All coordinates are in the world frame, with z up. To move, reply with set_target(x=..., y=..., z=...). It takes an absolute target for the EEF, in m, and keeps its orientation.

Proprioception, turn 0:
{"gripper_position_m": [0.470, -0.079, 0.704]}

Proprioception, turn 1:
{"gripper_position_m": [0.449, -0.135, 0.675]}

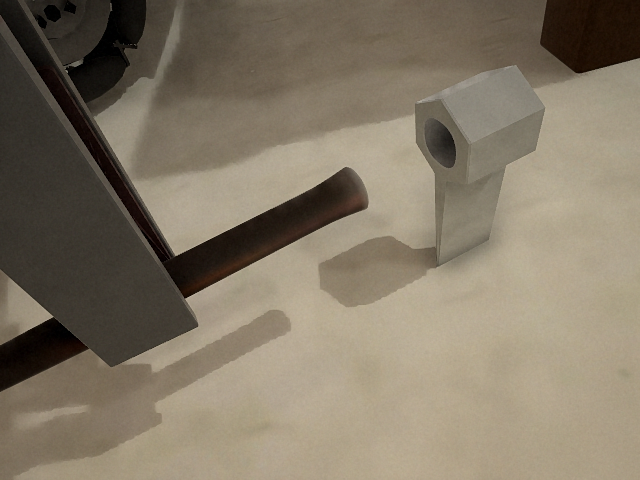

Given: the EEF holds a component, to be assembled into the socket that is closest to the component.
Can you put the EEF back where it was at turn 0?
set_target(x=0.470, y=-0.079, z=0.704)
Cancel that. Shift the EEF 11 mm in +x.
set_target(x=0.460, y=-0.135, z=0.675)
